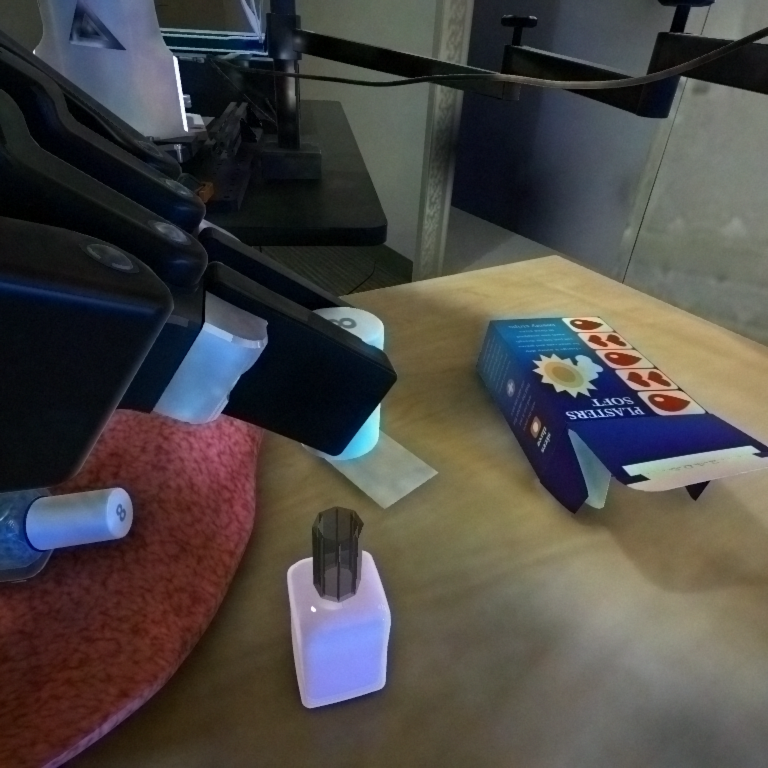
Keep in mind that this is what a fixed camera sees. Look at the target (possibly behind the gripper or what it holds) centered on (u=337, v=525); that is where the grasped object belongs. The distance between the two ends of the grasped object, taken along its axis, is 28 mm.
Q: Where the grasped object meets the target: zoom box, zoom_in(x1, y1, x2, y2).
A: zoom_in(110, 300, 540, 730)
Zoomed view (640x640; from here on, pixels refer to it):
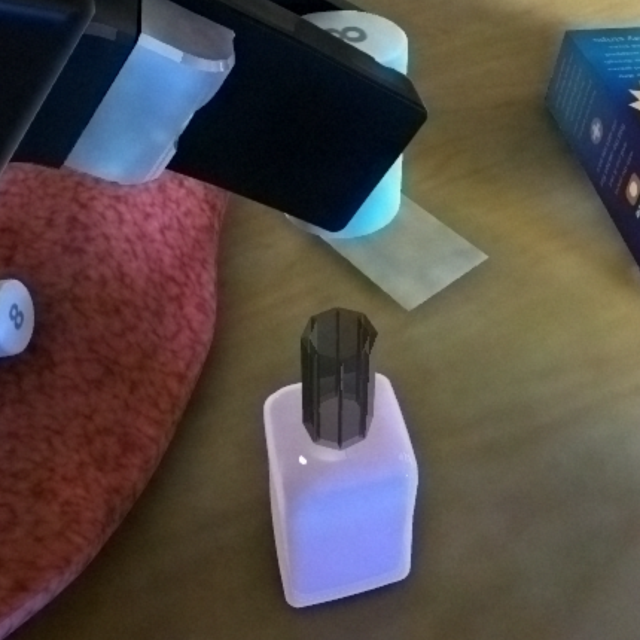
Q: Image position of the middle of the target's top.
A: [339, 335]
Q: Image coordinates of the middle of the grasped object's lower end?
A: [340, 200]
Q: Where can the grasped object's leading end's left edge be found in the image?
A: [281, 199]
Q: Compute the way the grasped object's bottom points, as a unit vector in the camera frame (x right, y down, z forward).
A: [-0.06, 0.84, 0.54]
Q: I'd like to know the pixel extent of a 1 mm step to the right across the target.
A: 5.7
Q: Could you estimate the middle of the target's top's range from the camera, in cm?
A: 14.6 cm
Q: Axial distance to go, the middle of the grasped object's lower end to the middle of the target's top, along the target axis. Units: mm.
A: 33.3 mm
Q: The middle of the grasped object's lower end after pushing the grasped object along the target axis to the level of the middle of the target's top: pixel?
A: [340, 349]
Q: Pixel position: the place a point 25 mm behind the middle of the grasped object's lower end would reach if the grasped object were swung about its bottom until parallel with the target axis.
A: [341, 53]
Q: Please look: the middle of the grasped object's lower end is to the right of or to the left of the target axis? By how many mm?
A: Right, 0.2 mm
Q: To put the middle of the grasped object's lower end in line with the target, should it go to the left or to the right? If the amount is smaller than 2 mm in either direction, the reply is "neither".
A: neither
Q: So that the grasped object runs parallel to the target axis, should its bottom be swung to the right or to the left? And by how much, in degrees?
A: Right, 1 deg
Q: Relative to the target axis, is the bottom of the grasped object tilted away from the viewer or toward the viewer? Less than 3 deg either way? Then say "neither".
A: neither
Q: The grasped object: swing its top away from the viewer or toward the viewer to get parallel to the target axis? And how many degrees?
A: Toward, 1 deg
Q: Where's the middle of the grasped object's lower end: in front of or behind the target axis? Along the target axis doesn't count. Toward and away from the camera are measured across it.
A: In front
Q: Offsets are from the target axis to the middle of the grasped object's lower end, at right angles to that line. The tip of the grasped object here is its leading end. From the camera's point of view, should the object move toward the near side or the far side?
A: Toward the far side.
